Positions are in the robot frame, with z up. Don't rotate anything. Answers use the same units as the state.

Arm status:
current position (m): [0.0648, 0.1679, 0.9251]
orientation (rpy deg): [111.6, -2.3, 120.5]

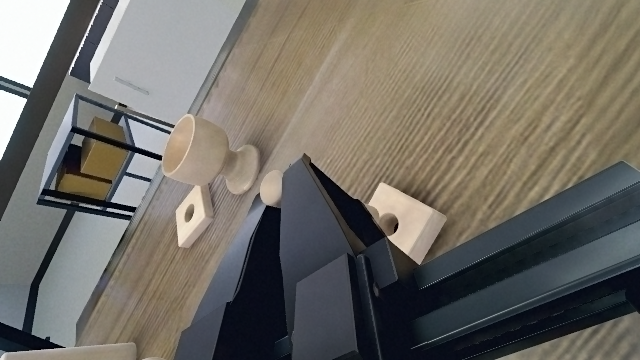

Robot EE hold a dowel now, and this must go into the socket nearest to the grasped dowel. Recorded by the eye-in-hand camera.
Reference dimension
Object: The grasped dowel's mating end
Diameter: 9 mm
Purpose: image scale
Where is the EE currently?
[0.0648, 0.1679, 0.9251]
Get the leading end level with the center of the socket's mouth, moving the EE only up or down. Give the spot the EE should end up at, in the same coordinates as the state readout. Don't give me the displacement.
[0.0648, 0.1679, 0.9047]
